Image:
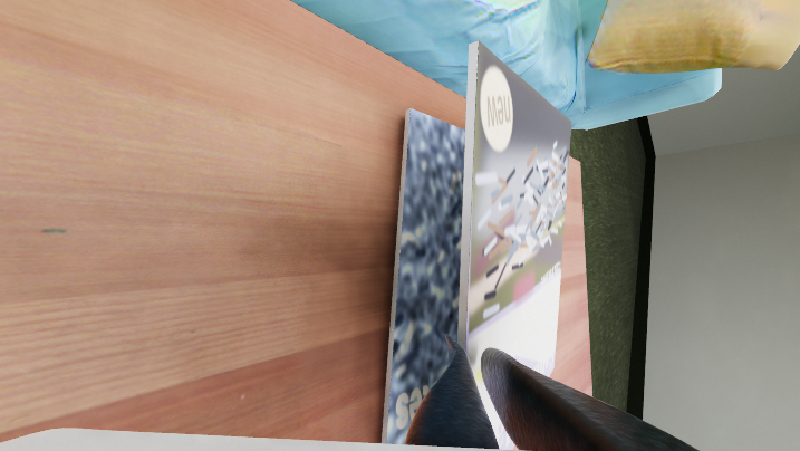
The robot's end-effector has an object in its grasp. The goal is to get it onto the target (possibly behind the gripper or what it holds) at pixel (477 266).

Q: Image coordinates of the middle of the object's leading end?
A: (525, 273)
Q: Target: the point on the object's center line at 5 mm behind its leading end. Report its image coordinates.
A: (532, 274)
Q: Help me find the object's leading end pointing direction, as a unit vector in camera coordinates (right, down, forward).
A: [-0.75, -0.08, 0.65]
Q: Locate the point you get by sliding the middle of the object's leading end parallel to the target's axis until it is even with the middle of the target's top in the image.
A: (465, 266)
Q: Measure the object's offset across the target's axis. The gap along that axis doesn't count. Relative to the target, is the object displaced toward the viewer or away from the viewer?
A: Toward the viewer
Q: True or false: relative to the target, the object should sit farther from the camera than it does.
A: True
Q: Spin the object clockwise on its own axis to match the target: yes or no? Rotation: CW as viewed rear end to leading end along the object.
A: yes
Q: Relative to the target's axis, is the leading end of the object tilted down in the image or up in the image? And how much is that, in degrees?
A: 7 deg up
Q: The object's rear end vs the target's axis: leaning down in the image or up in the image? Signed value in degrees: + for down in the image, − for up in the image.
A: 7
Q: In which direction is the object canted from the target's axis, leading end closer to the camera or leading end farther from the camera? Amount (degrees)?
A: 9 deg closer
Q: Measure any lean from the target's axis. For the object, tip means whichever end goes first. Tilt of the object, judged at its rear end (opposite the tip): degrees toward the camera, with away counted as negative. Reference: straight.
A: -9°
